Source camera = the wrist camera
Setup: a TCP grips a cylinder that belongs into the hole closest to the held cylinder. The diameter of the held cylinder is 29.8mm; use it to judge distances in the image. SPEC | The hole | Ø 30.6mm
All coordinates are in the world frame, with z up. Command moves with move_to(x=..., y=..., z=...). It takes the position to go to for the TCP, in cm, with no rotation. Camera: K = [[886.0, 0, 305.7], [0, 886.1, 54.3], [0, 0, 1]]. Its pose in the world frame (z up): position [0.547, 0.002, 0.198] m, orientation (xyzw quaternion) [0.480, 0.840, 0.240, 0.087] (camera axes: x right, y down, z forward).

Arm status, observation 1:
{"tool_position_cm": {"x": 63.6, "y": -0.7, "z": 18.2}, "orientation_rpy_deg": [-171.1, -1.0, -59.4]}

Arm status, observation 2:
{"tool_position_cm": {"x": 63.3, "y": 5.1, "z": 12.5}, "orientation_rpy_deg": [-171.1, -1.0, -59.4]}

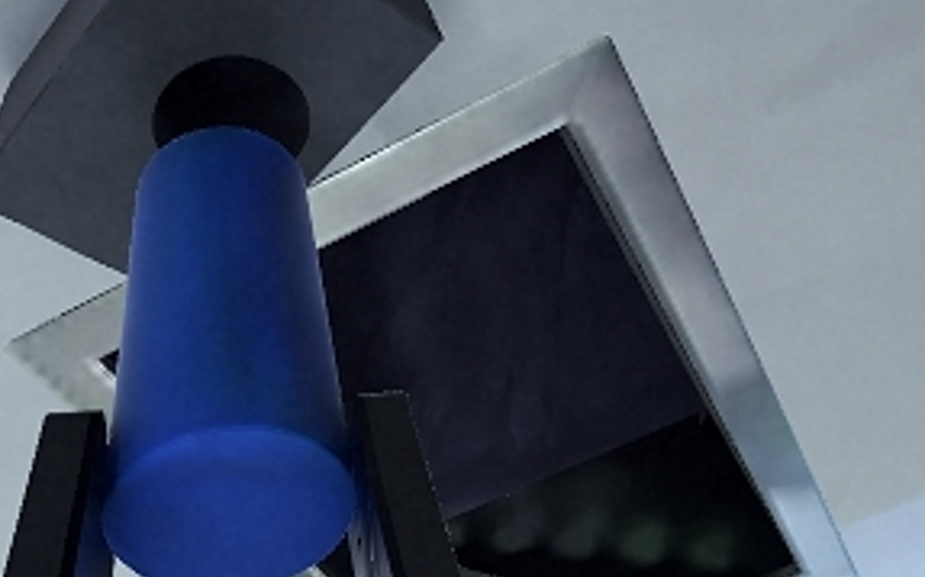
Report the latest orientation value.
[-171.1, -1.0, -59.4]
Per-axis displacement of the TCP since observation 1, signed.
{"x": -0.3, "y": 5.8, "z": -5.7}
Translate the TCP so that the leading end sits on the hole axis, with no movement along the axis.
move_to(x=63.0, y=5.1, z=12.5)
